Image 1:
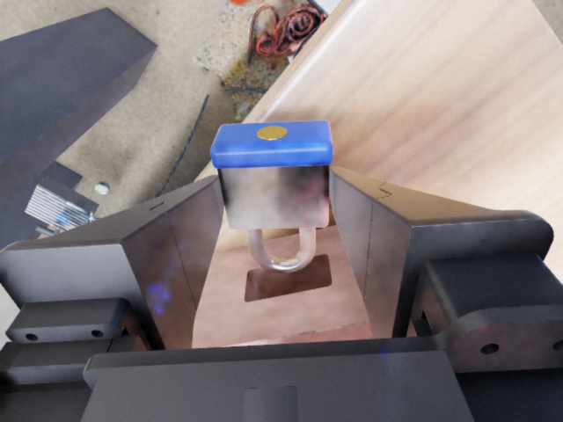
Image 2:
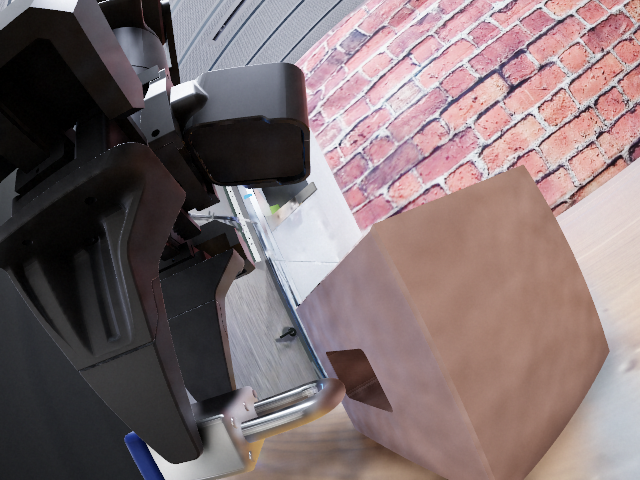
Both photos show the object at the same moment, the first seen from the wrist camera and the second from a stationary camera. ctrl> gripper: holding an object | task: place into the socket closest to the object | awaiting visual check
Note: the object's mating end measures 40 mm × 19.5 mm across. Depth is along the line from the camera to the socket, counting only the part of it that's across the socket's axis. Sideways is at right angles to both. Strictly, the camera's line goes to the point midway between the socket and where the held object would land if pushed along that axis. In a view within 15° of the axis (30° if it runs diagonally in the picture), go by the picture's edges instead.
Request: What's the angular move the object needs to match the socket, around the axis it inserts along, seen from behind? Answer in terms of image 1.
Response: 3 degrees counterclockwise
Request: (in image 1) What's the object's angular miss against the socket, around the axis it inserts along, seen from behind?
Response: 3 degrees clockwise
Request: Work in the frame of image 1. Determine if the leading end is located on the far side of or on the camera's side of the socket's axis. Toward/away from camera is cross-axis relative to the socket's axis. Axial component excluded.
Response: far side
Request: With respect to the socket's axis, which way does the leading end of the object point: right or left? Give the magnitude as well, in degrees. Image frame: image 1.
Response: 12 degrees left
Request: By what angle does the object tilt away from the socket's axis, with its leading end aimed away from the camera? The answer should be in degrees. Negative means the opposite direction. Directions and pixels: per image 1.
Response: 6
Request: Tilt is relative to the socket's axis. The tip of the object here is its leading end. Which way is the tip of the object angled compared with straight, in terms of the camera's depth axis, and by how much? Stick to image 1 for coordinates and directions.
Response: Away from the camera, 6°
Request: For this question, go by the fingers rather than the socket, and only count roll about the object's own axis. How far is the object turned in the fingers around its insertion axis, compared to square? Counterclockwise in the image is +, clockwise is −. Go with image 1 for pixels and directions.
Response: -4°
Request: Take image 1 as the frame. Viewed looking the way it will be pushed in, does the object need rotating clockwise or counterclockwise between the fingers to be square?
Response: counterclockwise
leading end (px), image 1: (284, 270)
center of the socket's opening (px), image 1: (287, 277)
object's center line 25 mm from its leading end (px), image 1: (280, 230)
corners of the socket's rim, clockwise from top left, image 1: (247, 270), (328, 253), (332, 285), (243, 303)
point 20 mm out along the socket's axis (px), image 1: (274, 246)
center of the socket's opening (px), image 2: (353, 378)
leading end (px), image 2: (344, 385)
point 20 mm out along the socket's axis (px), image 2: (300, 406)
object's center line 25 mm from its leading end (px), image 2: (274, 413)
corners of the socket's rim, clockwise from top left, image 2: (324, 351), (362, 348), (395, 413), (348, 397)
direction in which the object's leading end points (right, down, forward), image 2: [0.92, -0.38, 0.14]
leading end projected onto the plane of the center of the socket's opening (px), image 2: (354, 379)
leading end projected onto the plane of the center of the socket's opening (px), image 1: (286, 276)
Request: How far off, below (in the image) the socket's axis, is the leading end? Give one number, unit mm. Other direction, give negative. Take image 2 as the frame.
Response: 0.6
